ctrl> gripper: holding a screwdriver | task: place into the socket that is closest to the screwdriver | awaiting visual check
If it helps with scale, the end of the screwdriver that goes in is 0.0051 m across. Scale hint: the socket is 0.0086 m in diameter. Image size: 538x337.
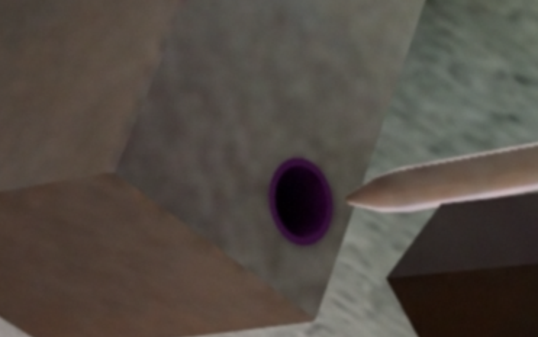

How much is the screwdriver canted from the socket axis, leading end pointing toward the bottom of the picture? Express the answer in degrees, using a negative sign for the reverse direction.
+0.6
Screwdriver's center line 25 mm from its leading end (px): (523, 169)
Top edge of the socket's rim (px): (295, 165)
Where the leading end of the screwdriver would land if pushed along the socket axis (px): (272, 211)
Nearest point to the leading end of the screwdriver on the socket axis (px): (377, 189)
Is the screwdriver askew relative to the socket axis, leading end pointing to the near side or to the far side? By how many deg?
Near side, 1.2°
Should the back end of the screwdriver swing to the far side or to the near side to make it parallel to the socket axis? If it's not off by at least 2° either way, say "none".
none
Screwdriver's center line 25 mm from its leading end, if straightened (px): (521, 172)
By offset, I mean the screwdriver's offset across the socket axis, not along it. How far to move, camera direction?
5.0 mm away from the camera.
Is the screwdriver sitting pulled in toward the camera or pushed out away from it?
Pulled in toward the camera, 5.0 mm.
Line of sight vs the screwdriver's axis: 48.6°
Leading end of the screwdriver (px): (348, 199)
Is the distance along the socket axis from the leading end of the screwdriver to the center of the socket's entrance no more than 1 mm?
No
